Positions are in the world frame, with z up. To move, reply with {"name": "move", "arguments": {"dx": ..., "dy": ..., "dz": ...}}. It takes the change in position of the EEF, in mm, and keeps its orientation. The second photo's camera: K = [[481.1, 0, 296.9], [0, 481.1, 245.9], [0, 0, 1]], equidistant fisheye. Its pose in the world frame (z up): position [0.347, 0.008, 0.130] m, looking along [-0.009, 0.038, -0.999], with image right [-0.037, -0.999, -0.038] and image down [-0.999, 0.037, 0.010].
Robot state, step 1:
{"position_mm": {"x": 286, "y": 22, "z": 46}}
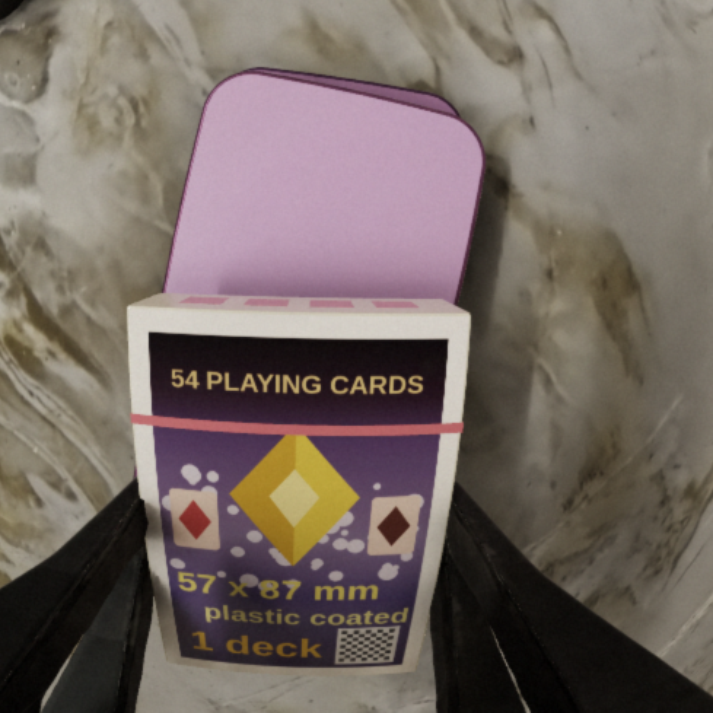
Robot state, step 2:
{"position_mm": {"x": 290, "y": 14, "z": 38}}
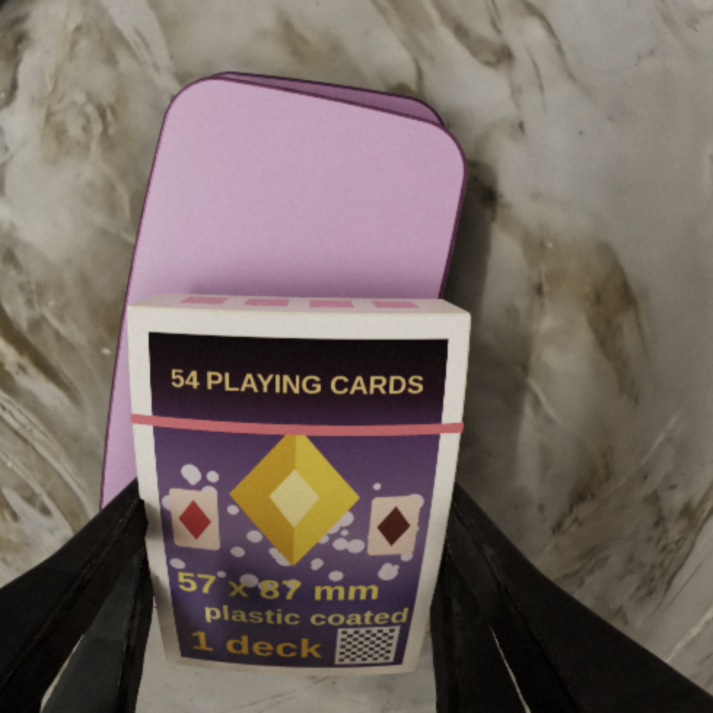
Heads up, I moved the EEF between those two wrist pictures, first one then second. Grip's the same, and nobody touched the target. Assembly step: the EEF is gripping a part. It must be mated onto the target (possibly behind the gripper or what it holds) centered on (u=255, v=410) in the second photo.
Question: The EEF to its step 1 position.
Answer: {"name": "move", "arguments": {"dx": -4, "dy": 8, "dz": 8}}
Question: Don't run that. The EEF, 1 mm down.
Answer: {"name": "move", "arguments": {"dx": 0, "dy": 0, "dz": -1}}
